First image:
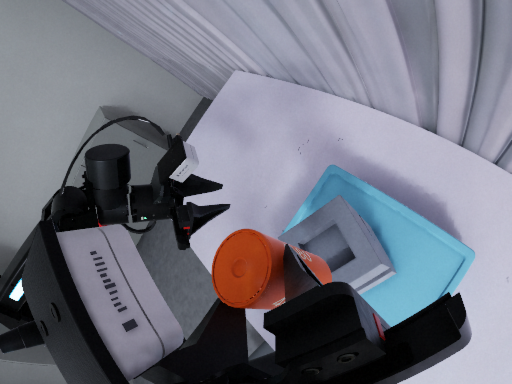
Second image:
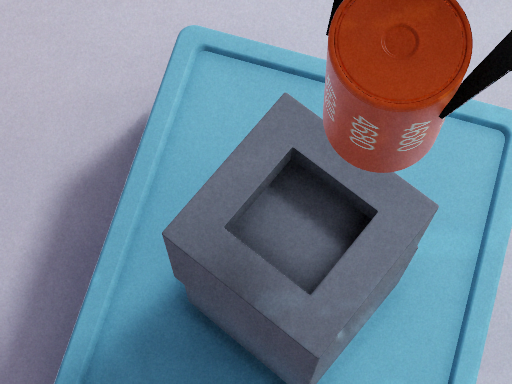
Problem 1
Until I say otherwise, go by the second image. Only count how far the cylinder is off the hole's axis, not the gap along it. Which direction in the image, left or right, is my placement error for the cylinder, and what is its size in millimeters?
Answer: Right, 22.9 mm
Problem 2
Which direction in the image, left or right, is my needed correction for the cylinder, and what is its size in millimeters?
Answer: Left, 22.9 mm
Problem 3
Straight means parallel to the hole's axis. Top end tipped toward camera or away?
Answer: toward
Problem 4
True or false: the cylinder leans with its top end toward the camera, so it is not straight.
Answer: True
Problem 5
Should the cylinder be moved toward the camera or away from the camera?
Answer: toward the camera
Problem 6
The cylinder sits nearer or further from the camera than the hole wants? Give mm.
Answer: Further, 27.9 mm.
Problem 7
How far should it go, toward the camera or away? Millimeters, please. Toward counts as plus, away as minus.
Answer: +27.9 mm
